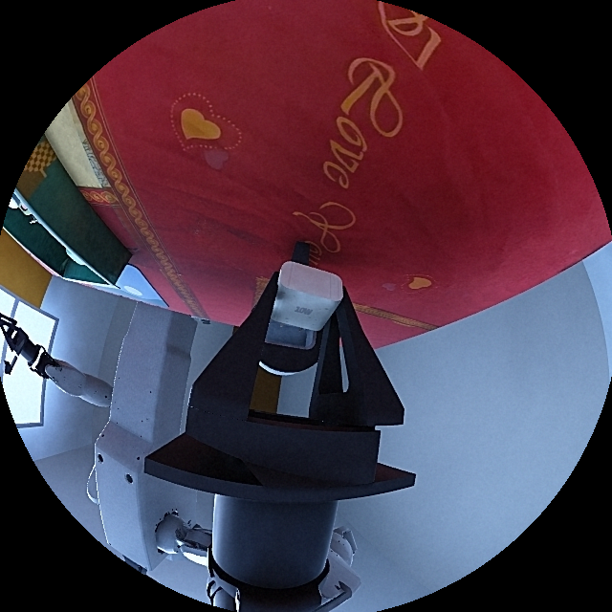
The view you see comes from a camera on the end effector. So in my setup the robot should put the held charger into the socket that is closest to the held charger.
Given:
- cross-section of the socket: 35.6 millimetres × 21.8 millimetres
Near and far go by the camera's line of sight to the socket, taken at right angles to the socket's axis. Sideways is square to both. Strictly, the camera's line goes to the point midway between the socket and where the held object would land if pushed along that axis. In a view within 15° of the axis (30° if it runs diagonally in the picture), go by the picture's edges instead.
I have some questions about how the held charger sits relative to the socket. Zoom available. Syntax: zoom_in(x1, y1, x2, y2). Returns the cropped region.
zoom_in(230, 270, 350, 390)
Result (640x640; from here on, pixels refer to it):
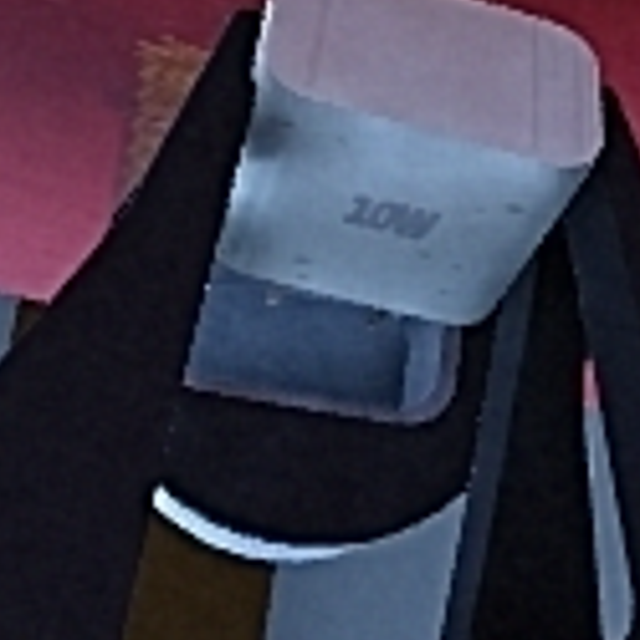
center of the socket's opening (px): [314, 318]
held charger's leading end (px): [323, 299]
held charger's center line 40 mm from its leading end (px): [422, 94]
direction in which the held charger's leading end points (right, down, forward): [-0.30, 0.59, 0.75]

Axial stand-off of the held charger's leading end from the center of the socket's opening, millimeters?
Can't tell exactly from this far: roughly 8 to 25 mm. A closer look would help.
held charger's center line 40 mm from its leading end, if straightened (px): [374, 186]
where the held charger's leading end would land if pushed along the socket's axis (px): [314, 320]

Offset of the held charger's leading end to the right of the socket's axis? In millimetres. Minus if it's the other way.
0

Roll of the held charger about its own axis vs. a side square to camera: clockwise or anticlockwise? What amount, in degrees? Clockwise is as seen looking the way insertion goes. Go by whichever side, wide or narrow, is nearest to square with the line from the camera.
anticlockwise, 14.5°

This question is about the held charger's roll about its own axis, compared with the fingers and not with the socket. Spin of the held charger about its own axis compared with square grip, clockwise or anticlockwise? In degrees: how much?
clockwise, 1.1°

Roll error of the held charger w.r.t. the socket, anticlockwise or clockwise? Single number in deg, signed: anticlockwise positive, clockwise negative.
-1.6

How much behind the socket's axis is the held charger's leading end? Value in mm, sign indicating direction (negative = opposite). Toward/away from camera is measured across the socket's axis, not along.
0

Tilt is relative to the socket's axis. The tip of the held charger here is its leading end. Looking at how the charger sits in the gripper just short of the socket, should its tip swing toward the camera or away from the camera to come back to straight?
Its tip should swing 17.8° away from the camera.

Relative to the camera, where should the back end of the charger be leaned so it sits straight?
Toward the camera
